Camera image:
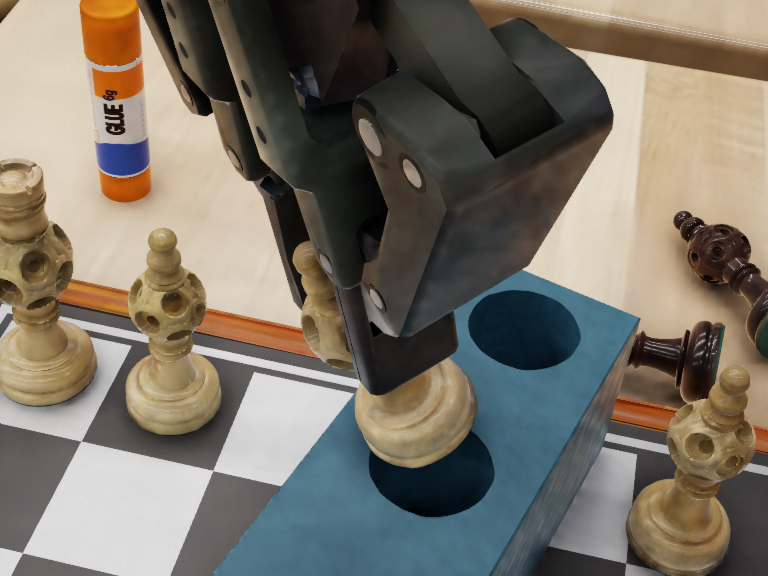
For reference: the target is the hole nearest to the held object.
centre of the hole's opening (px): [431, 465]
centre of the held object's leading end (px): [420, 414]
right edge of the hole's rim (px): [494, 474]
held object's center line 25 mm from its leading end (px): [383, 361]
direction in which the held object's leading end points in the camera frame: [0.35, 0.54, 0.76]
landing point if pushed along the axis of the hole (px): [417, 435]
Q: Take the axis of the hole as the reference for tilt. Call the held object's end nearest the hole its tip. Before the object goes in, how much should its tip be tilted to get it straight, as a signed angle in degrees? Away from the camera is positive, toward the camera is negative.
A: -15°
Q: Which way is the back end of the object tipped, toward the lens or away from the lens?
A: Toward the lens
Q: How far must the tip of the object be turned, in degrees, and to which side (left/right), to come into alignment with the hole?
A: 23 degrees, left
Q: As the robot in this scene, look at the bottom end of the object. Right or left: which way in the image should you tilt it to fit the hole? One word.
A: left
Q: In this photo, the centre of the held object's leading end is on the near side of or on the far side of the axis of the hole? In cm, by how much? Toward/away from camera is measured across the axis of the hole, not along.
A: far side, 0.9 cm
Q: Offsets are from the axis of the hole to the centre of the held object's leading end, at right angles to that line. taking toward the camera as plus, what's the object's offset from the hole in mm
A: -9 mm
